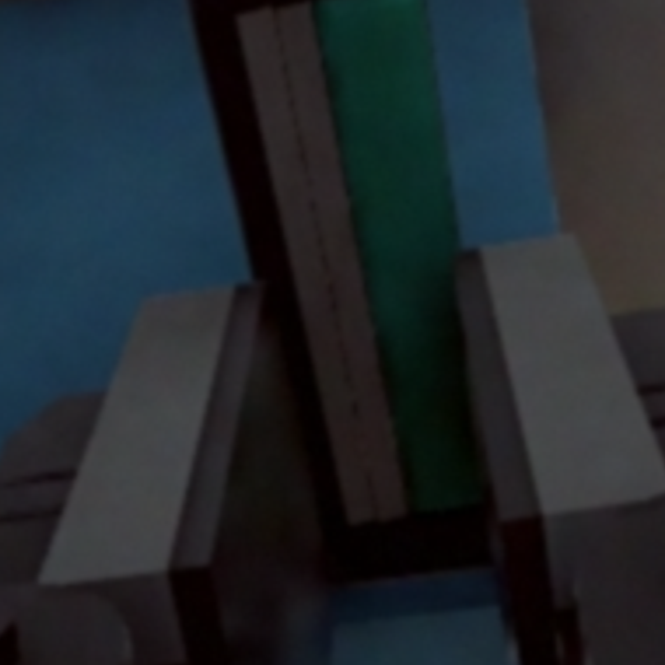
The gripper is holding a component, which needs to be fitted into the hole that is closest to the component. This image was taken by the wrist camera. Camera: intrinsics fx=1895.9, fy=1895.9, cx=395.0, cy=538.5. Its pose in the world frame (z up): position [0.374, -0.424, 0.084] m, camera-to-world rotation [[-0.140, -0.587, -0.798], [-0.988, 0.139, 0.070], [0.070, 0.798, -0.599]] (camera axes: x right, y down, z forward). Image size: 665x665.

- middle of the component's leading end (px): x=406, y=518
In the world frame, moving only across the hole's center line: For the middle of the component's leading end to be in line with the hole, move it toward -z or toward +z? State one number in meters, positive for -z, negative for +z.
-0.0003
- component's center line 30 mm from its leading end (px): x=326, y=100
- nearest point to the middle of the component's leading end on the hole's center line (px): x=405, y=523
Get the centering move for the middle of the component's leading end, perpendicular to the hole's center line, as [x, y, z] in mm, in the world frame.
[0.0, 0.1, 0.3]
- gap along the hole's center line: 0.0010 m
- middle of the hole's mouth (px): x=407, y=532
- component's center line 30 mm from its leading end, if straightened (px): x=327, y=150
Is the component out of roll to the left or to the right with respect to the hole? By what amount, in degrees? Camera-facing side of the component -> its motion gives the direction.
right, 1 degree
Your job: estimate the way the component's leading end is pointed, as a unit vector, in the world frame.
[-0.99, 0.01, 0.13]
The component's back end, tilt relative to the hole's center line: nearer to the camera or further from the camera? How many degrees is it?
further, 8 degrees
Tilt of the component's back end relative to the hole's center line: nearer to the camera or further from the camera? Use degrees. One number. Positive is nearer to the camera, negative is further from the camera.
-8
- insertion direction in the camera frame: [0.13, 0.59, 0.80]
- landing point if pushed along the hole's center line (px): x=408, y=527
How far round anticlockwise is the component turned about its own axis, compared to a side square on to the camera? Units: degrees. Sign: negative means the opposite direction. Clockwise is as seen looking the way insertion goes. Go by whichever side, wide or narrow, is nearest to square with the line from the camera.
-4
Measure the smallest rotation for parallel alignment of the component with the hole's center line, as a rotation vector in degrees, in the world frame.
[0, -8, 0]
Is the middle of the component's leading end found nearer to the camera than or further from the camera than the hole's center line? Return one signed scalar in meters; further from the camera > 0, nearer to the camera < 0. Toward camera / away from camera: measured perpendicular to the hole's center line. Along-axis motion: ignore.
0.0003
